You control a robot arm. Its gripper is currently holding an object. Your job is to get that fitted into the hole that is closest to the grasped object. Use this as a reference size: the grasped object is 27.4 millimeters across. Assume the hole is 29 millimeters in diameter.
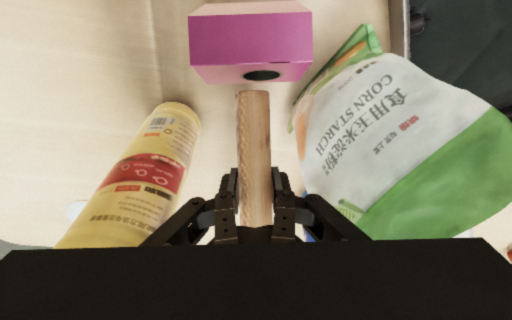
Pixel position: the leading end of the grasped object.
(251,92)
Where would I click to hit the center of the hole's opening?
(261,75)
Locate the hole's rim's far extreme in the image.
(261,80)
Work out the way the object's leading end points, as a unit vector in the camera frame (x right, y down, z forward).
[-0.03, -0.99, -0.14]
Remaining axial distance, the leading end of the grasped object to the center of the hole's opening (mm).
12.4 mm
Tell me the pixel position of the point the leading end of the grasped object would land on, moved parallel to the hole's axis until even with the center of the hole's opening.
(251,76)
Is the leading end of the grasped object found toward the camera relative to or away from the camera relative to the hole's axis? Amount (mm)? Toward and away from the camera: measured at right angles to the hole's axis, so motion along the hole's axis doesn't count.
Unclear from this view: somewhere between 3.0 mm toward and 10.0 mm away. A closer look or another angle would help.
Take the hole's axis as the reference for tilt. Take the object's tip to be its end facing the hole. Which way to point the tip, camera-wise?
Away from the camera.
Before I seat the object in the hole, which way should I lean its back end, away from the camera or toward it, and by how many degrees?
Toward the camera, by 4 degrees.
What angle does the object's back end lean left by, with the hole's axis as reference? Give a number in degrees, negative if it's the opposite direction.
0
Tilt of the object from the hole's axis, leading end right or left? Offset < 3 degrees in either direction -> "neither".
neither
